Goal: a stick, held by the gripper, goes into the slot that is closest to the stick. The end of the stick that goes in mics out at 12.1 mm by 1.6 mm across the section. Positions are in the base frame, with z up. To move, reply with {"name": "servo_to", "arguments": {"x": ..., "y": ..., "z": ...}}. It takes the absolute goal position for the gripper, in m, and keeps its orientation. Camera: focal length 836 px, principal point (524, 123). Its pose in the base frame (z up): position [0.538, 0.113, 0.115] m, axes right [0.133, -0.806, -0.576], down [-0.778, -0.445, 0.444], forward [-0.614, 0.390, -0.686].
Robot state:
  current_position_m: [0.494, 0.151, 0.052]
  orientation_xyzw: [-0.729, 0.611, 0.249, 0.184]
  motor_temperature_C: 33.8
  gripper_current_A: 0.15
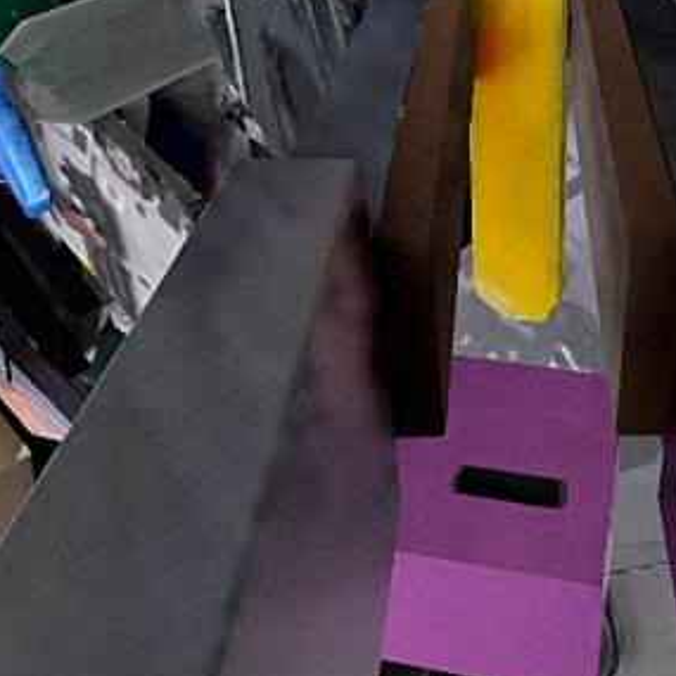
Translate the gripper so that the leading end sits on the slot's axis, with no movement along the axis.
{"name": "servo_to", "arguments": {"x": 0.494, "y": 0.150, "z": 0.056}}
